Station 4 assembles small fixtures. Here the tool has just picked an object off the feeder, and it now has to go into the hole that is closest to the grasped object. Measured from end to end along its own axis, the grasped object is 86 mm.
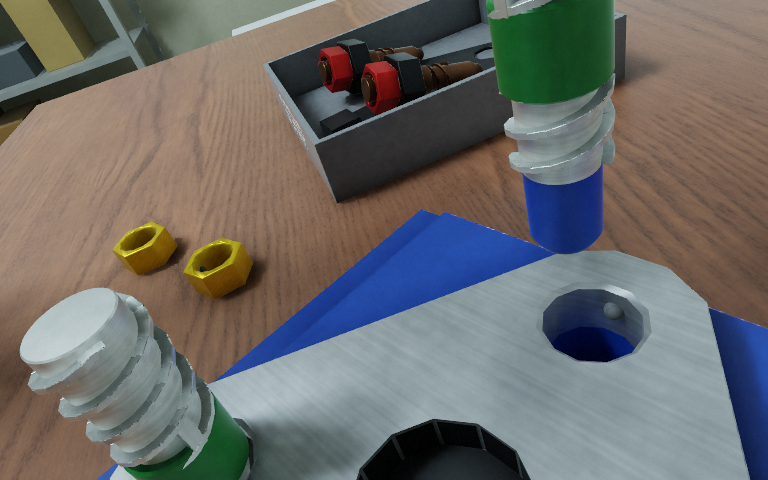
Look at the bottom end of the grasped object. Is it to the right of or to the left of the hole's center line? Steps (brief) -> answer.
Leading end at [566, 235], hole at [591, 319]
Gap along the axis ≈ 12.8 mm
Pushed straight in, it lands at [568, 275]
Its miss has a component of 21.0 px to the left
Scale that way ≈ 4.6 px/mm
Offset = 21.0 / 4.6 = 4.6 mm
So: left
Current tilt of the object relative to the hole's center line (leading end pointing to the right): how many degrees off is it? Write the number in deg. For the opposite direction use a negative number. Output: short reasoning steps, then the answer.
Leading end at [566, 235]
30 mm back along its center line: [557, 120]
If it were straight, that would be at [559, 117]
The difference has a component of 2.4 px to the left
At about 5.5 px/mm, that's 2.4 / 5.5 = 0.4 mm
Its tail end leans asin(0.4 / 30) = 1° that way, so its leading end points to the right
So: +1
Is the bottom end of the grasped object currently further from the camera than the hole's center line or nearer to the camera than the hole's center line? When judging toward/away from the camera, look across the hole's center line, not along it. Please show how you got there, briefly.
Leading end at [566, 235], hole at [591, 319]
Gap along the axis ≈ 12.8 mm
Pushed straight in, it lands at [568, 275]
Its miss has a component of 43.4 px further from the camera
Scale that way ≈ 3.15 px/mm
Offset = 43.4 / 3.15 = 13.8 mm
So: further
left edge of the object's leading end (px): [534, 237]
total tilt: 2 degrees
